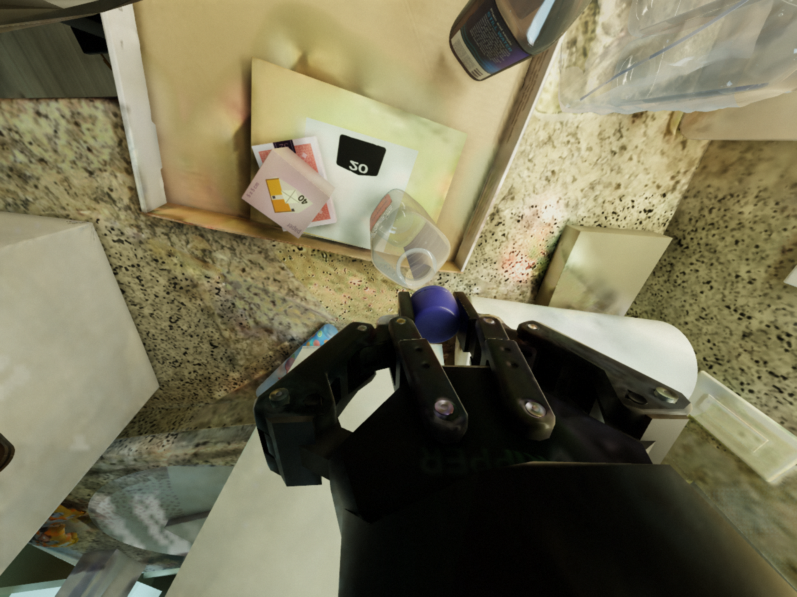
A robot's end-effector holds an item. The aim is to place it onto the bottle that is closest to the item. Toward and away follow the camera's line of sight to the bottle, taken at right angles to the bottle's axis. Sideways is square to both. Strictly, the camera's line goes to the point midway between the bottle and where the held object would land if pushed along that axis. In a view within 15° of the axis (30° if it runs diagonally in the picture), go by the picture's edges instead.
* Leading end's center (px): (431,303)
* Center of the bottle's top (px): (420,278)
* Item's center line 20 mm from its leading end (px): (435,325)
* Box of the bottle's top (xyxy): [405, 264, 435, 291]
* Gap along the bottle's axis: 36.3 mm
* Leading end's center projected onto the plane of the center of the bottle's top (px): (421,277)

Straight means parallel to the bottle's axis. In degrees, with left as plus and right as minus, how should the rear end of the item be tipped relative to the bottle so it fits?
-6°

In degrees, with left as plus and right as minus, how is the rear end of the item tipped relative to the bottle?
+6°
